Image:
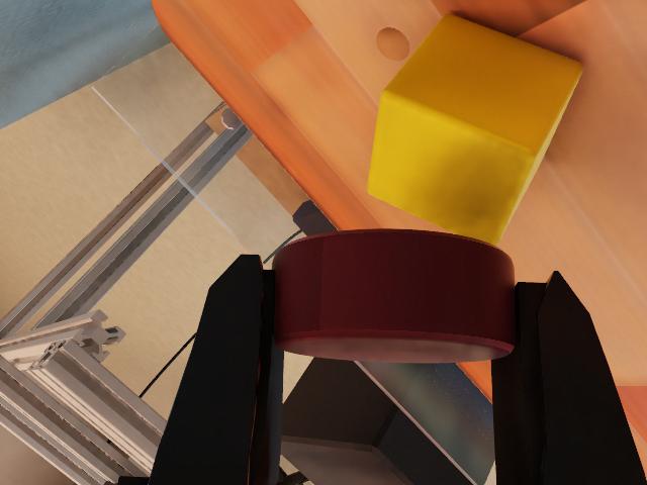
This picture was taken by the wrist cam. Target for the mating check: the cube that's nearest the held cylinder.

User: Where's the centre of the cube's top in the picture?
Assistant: (439, 177)

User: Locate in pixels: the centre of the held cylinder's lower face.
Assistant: (390, 258)

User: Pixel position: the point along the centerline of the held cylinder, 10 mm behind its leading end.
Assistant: (390, 314)

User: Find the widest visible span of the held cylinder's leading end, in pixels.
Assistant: 239

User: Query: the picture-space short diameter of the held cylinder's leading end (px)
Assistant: 58

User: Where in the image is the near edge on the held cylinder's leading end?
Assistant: (434, 227)

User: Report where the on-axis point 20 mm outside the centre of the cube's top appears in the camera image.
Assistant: (392, 250)

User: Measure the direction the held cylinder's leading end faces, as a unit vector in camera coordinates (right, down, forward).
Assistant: [0.04, -0.96, 0.26]

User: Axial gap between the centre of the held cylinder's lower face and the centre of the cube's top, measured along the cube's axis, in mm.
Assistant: 20.0 mm

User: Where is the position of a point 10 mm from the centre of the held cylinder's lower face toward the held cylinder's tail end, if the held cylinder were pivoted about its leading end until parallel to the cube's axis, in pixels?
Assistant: (364, 300)

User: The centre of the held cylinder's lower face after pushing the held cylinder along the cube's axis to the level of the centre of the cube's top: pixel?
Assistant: (437, 186)

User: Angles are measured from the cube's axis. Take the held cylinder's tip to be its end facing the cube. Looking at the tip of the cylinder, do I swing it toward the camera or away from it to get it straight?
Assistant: Away

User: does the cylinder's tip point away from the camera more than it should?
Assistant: no

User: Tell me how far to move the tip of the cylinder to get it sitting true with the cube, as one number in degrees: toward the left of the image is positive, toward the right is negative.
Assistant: -31°

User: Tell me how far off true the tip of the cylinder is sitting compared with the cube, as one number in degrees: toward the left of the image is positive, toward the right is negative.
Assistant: 31°

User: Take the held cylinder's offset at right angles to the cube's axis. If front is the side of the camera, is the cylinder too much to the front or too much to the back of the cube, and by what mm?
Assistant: Too much to the back, 2.5 mm.

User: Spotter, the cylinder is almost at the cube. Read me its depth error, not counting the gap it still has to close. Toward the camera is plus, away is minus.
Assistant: -2.5 mm

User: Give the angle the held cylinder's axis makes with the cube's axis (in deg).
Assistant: 35
